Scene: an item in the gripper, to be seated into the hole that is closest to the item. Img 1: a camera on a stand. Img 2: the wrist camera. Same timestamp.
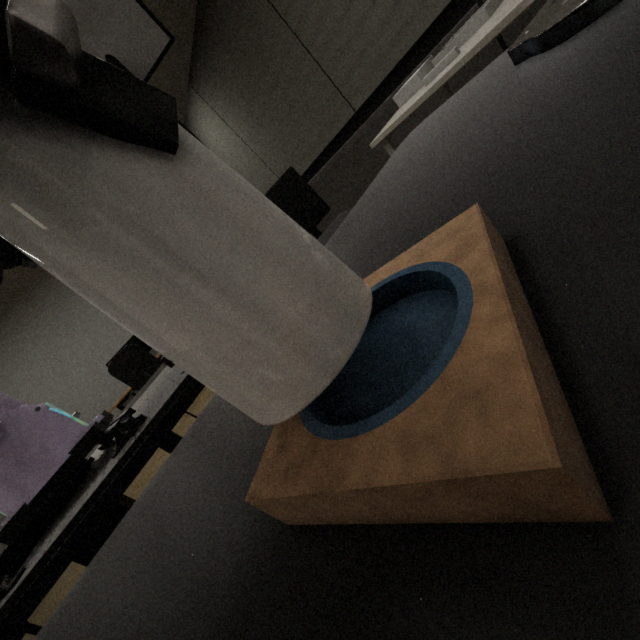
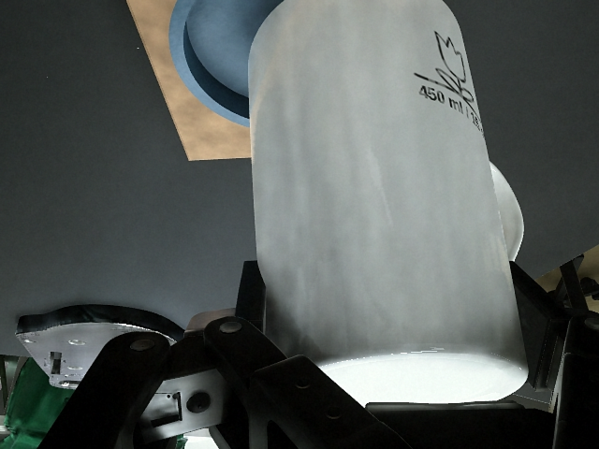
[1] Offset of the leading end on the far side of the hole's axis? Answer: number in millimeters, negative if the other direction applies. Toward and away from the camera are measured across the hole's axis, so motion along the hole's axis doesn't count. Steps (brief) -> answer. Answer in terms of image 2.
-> Image 2: leading end at [353, 69], hole at [287, 55]
Image 1: leading end at [308, 347], hole at [369, 340]
Let g be the gap along the axis, d the offset away from image 2's camera, and s the offset to the right in image 2
s ≈ 27.0 mm
In image 2 it looks 5.5 mm out along the axis: 0.65 g + 0.76 d - 0.07 s = 5.5
In image 1 it looks 19.4 mm out along the axis: 0.88 g + 0.38 d + 0.28 s = 19.4
Solving: g = 14.7 mm, d = -2.8 mm
=> -2.8
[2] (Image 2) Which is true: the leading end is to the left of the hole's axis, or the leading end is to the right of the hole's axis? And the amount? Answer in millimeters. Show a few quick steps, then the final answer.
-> Leading end at [353, 69], hole at [287, 55]
Gap along the axis ≈ 14.5 mm
Pushed straight in, it lands at [351, 45]
Its miss has a component of 64.5 px to the right
Scale that way ≈ 2.38 px/mm
Offset = 64.5 / 2.38 = 27.1 mm
=> 27.1 mm right
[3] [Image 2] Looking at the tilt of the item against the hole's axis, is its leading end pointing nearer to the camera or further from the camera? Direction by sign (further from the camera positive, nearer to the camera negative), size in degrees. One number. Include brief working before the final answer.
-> If it were straight, the item would be seen about 42° from end-on
It's seen about 41° from end-on
Its tail end leans 42 - 41 = 1° nearer to the camera, so its leading end points further from the camera
=> +1
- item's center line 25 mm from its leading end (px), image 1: [269, 317]
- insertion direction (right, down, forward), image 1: [0.71, 0.63, 0.33]
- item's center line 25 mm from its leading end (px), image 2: [359, 115]
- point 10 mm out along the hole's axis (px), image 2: [287, 71]
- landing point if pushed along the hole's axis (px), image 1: [329, 364]
